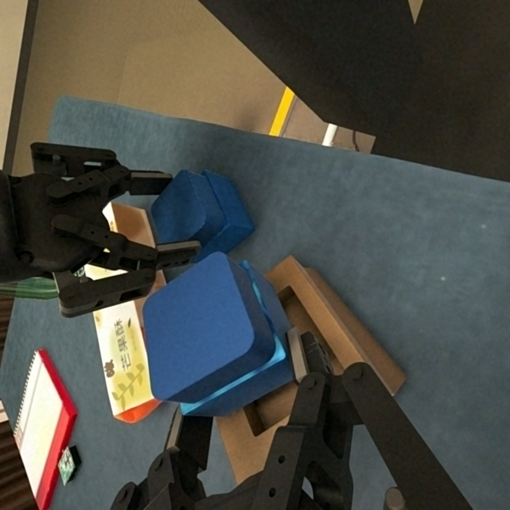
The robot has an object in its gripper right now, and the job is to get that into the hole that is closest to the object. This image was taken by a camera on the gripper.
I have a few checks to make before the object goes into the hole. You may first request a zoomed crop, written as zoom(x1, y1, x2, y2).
zoom(160, 250, 420, 510)
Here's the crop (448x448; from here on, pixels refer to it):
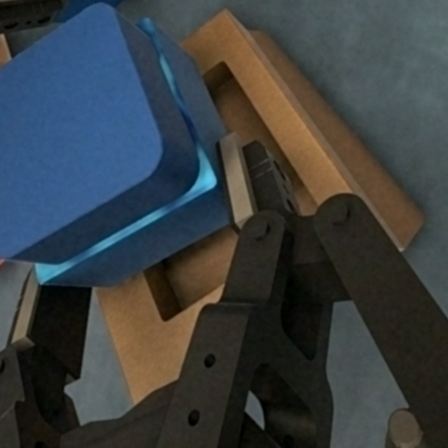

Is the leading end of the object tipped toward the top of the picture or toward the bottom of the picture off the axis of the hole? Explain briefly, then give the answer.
Leading end at (152, 164)
50 mm back along its center line: (72, 128)
If it were straight, that would be at (69, 138)
The difference has a component of 10.3 px toward the top of the picture
At about 3.47 px/mm, that's 10.3 / 3.47 = 3.0 mm
Its tail end leans asin(3.0 / 50) = 3° that way, so its leading end points toward the bottom of the picture
Final answer: Down

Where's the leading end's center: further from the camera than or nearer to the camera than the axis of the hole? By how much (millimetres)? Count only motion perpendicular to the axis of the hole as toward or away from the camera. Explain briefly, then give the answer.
Leading end at (152, 164), hole at (195, 181)
Gap along the axis ≈ 3.5 mm
Pushed straight in, it lands at (157, 165)
Its miss has a component of 41.2 px further from the camera
Scale that way ≈ 2.38 px/mm
Offset = 41.2 / 2.38 = 17.3 mm
Final answer: Further, 17.3 mm

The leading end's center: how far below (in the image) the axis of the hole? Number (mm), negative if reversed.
-1.5

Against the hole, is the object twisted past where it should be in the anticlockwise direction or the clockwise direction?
clockwise

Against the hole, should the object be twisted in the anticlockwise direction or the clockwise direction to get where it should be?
anticlockwise
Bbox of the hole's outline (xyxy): [96, 59, 325, 324]
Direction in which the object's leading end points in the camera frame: [0.47, 0.45, 0.76]
